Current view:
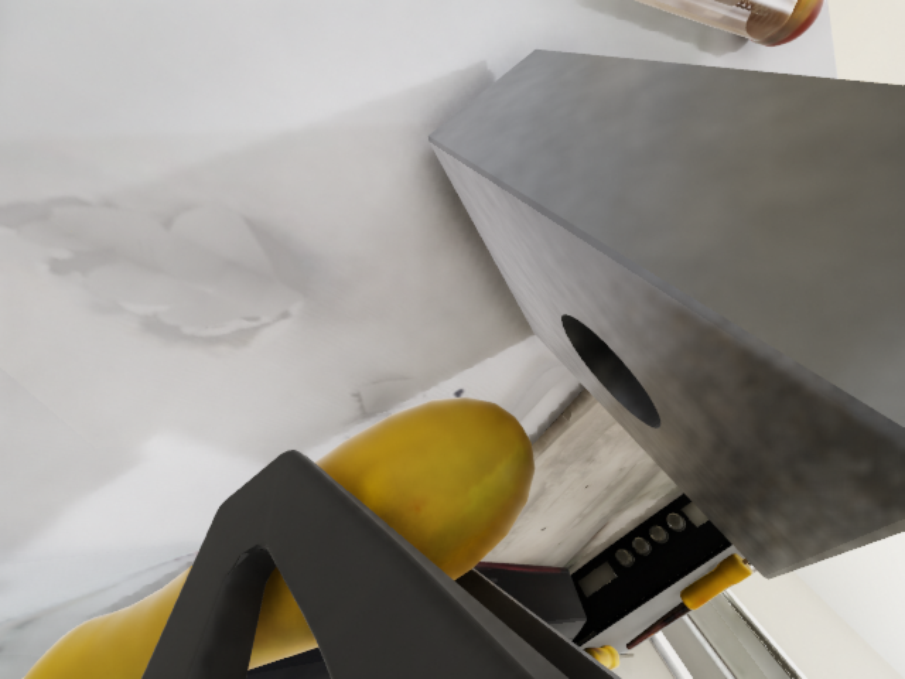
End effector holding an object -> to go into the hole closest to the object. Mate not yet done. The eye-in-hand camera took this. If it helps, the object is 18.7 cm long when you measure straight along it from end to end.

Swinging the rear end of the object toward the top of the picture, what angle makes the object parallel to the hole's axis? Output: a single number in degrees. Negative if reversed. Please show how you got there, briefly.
Leading end at (524, 429)
50 mm back along its center line: (279, 576)
If it were straight, that would be at (291, 599)
The difference has a component of 26.0 px toward the top of the picture
At about 6.09 px/mm, that's 26.0 / 6.09 = 4.3 mm
Its rear end leans asin(4.3 / 50) = 5° that way, so its leading end points toward the bottom of the picture
Answer: -5
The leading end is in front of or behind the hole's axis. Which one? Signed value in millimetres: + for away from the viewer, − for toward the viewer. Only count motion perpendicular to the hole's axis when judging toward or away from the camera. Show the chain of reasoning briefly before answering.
Leading end at (524, 429), hole at (605, 369)
Gap along the axis ≈ 20.6 mm
Pushed straight in, it lands at (627, 354)
Its miss has a component of 26.3 px toward the viewer
Scale that way ≈ 1.27 px/mm
Offset = 26.3 / 1.27 = 20.7 mm
Answer: -20.7
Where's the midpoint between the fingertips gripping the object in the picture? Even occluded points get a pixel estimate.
(322, 507)
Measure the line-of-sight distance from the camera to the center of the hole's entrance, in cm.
8.6 cm
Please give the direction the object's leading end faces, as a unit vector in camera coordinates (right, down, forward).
[0.84, -0.53, -0.08]
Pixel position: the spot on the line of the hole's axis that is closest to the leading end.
(528, 426)
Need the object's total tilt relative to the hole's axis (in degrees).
5 degrees
